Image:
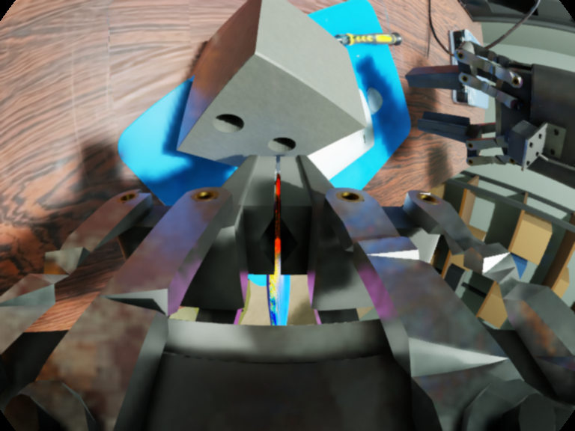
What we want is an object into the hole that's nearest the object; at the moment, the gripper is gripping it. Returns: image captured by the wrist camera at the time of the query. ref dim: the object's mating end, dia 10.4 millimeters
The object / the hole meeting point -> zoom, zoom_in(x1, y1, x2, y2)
zoom_in(180, 100, 360, 280)
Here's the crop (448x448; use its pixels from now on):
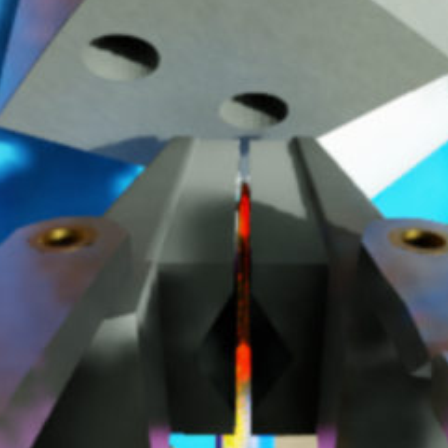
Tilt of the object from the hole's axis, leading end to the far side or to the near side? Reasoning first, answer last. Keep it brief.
If it were straight, the object would be seen about 65° from end-on
It's seen about 84° from end-on
Its back end leans 84 - 65 = 19° to the far side, so its leading end points to the near side
So: near side
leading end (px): (245, 182)
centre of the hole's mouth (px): (254, 111)
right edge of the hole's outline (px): (288, 111)
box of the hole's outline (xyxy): [219, 92, 288, 128]
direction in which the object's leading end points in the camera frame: [0.00, -1.00, -0.08]
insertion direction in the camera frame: [-0.02, -0.97, 0.25]
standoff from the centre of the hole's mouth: 14.6 mm
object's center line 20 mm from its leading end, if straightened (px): (246, 291)
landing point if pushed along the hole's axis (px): (244, 113)
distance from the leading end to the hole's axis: 1.8 mm
